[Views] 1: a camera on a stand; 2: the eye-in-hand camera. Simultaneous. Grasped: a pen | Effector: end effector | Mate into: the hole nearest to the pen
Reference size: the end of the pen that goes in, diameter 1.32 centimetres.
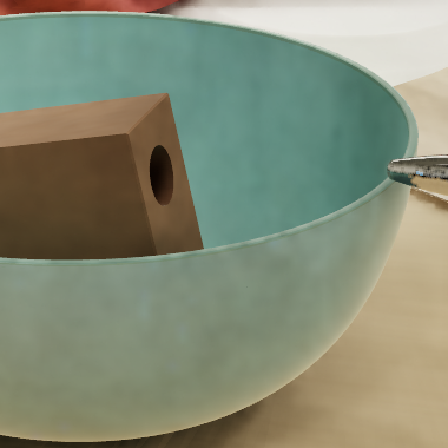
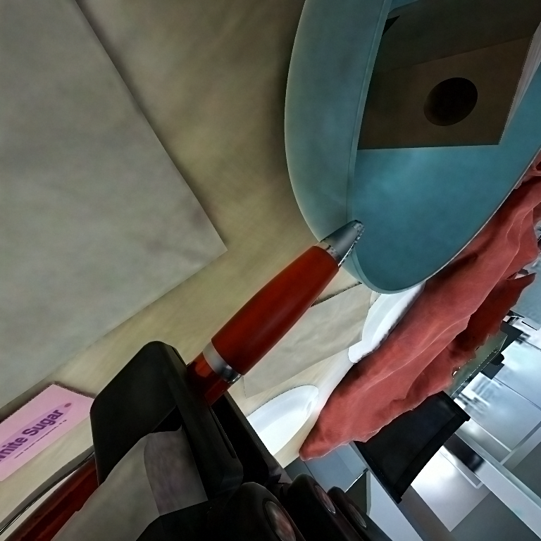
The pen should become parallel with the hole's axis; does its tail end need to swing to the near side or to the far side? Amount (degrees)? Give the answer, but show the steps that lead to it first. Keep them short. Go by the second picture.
If it were straight, the pen would be seen about 54° from end-on
It's seen about 58° from end-on
Its tail end leans 58 - 54 = 4° to the far side, so its leading end points to the near side
=> near side, 4°

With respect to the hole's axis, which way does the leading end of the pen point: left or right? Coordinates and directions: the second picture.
right
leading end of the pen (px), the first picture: (388, 169)
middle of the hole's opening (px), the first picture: (161, 175)
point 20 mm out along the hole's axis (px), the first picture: (240, 167)
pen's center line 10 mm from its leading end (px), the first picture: (432, 173)
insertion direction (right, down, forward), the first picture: [-0.90, 0.07, 0.44]
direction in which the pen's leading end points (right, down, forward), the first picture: [-0.91, -0.11, 0.40]
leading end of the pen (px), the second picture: (359, 224)
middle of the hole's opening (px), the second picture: (448, 103)
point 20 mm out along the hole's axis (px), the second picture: (424, 141)
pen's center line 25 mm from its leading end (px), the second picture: (300, 283)
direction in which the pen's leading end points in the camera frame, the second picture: [0.71, -0.69, 0.16]
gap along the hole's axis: 53.7 mm
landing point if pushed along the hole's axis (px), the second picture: (431, 114)
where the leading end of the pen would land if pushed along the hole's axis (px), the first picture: (169, 189)
